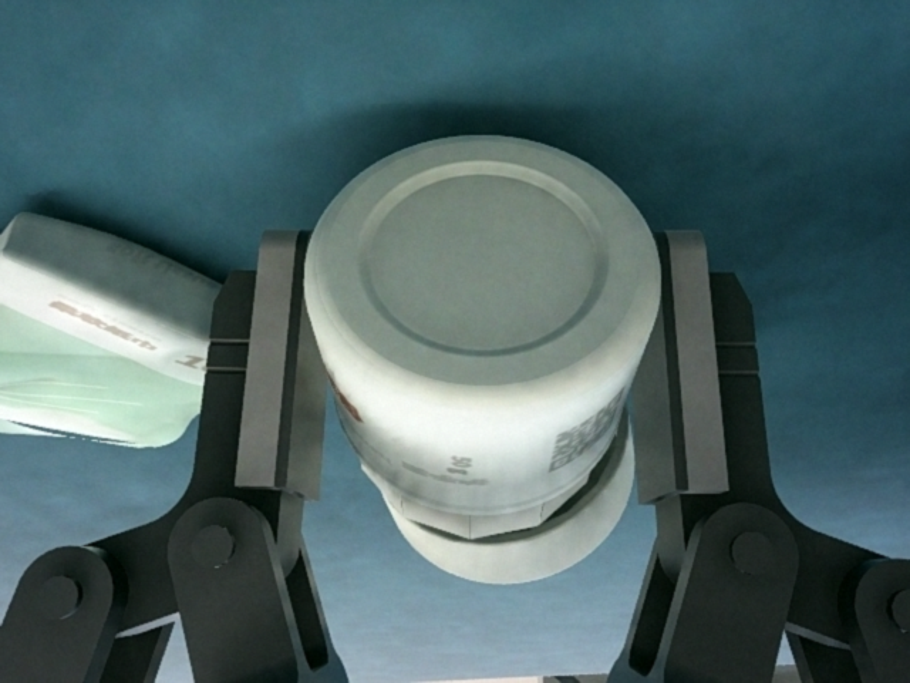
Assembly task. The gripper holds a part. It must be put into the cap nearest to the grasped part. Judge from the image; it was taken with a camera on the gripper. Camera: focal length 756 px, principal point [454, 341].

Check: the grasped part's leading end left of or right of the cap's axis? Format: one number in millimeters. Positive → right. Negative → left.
-3.0
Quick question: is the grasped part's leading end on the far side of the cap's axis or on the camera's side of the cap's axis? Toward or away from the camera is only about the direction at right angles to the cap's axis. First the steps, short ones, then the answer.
Leading end at [477, 417], cap at [494, 420]
Gap along the axis ≈ 6.4 mm
Pushed straight in, it lands at [482, 434]
Its miss has a component of 10.4 px towards the camera
Scale that way ≈ 4.36 px/mm
Offset = 10.4 / 4.36 = 2.4 mm
So: camera's side
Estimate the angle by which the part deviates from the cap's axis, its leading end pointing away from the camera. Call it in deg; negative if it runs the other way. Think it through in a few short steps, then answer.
Leading end at [477, 417]
30 mm back along its center line: [479, 328]
If it were straight, that would be at [444, 319]
The difference has a component of 17.3 px towards the camera
At about 4.9 px/mm, that's 17.3 / 4.9 = 3.5 mm
Its rear end leans asin(3.5 / 30) = 7° that way, so its leading end points away from the camera
So: 7
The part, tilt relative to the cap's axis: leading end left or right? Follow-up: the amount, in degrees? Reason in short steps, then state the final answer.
Leading end at [477, 417]
30 mm back along its center line: [479, 328]
If it were straight, that would be at [444, 319]
The difference has a component of 30.6 px right
At about 6.38 px/mm, that's 30.6 / 6.38 = 4.8 mm
Its rear end leans asin(4.8 / 30) = 9° that way, so its leading end points left
So: left, 9°
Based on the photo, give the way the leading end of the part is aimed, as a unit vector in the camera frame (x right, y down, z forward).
[0.01, 0.54, 0.84]
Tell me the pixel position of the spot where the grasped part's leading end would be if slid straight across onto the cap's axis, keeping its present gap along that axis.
[489, 402]
